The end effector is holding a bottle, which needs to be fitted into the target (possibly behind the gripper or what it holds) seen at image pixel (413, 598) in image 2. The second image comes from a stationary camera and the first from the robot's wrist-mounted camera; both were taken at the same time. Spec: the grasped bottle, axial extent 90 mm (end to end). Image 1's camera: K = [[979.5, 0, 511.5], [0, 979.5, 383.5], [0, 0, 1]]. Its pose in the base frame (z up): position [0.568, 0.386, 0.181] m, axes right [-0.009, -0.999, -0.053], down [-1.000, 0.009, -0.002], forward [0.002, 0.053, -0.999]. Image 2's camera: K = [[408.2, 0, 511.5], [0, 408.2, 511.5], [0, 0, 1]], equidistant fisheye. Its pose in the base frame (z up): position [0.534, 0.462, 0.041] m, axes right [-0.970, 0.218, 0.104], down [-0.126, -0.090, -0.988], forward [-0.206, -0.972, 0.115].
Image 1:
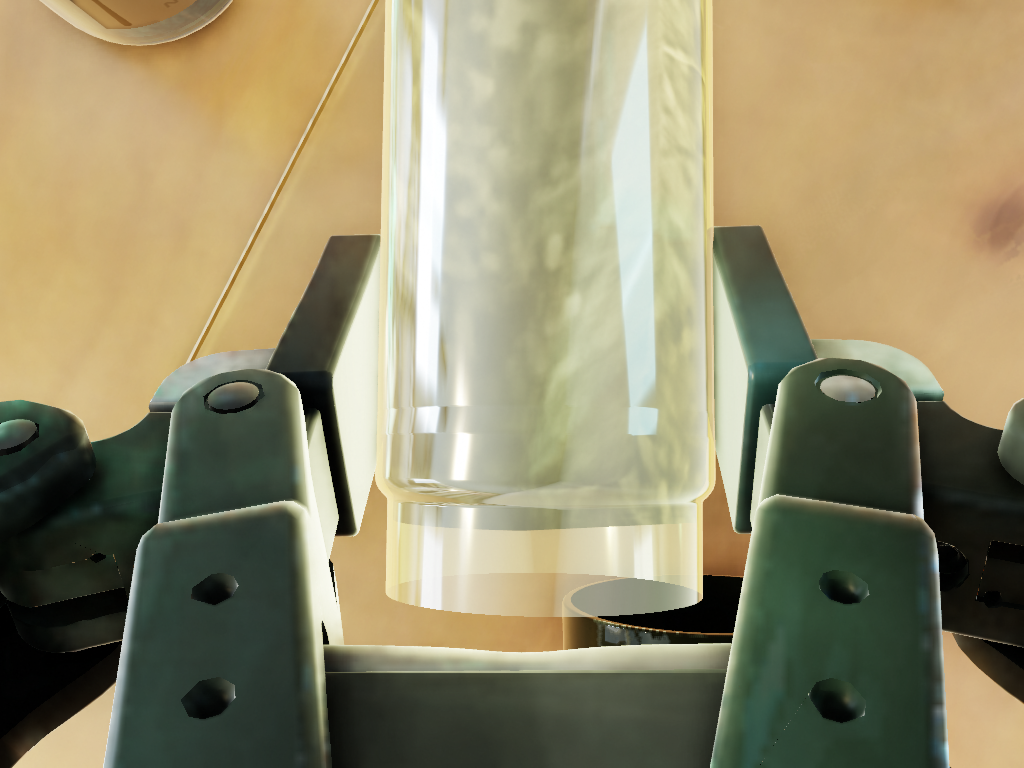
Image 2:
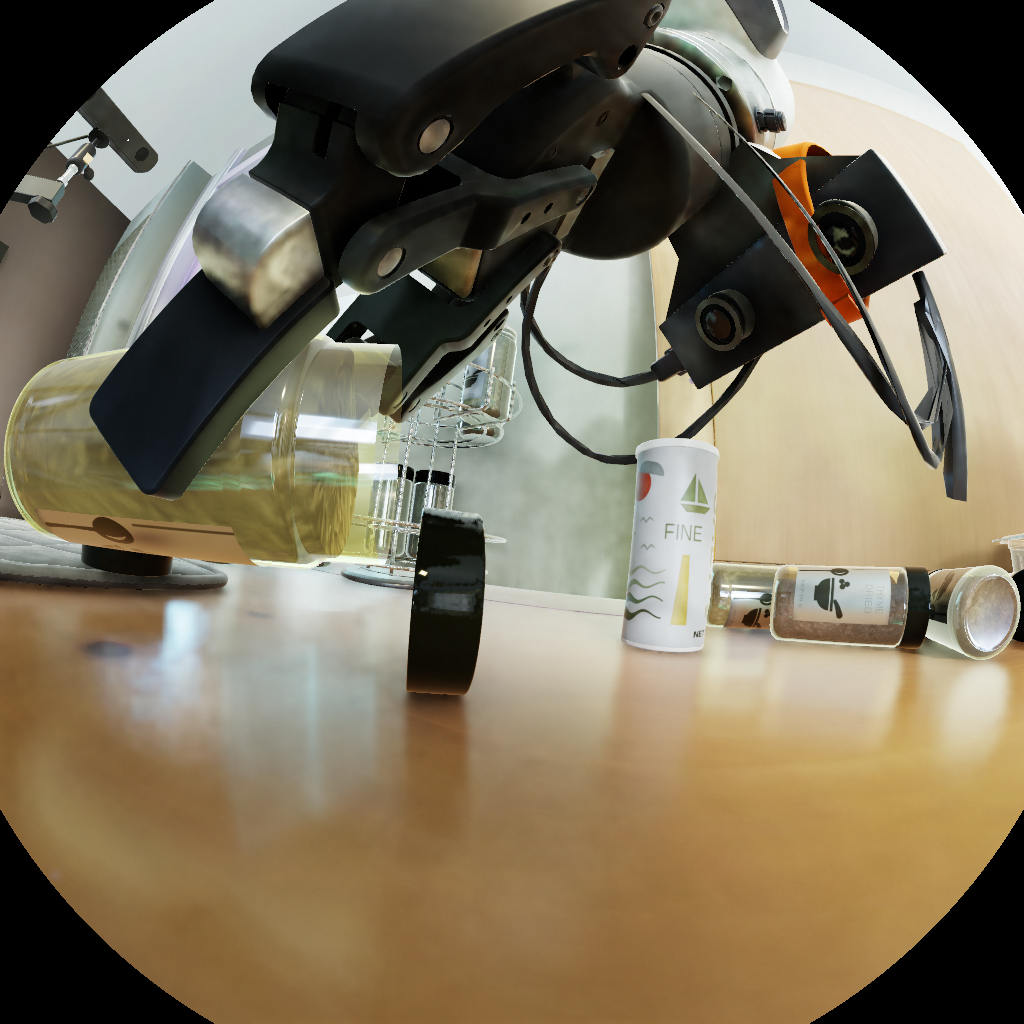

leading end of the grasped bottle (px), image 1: (543, 591)
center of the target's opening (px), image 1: (704, 600)
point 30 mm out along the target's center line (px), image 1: (703, 405)
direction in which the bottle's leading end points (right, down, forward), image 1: [-0.01, 1.00, -0.07]
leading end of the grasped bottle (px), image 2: (390, 455)
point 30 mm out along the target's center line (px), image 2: (292, 582)
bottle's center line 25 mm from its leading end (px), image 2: (263, 450)
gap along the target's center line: 7 mm
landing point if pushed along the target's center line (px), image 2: (427, 460)
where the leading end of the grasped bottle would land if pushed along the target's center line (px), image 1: (543, 646)
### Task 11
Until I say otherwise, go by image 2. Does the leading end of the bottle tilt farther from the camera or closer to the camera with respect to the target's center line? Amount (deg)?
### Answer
1° closer
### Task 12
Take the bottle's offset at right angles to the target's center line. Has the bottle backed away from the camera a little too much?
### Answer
No
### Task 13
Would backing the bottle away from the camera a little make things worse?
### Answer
No
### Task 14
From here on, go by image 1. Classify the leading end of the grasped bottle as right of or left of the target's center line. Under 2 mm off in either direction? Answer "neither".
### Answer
left
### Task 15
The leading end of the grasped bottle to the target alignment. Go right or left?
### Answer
right
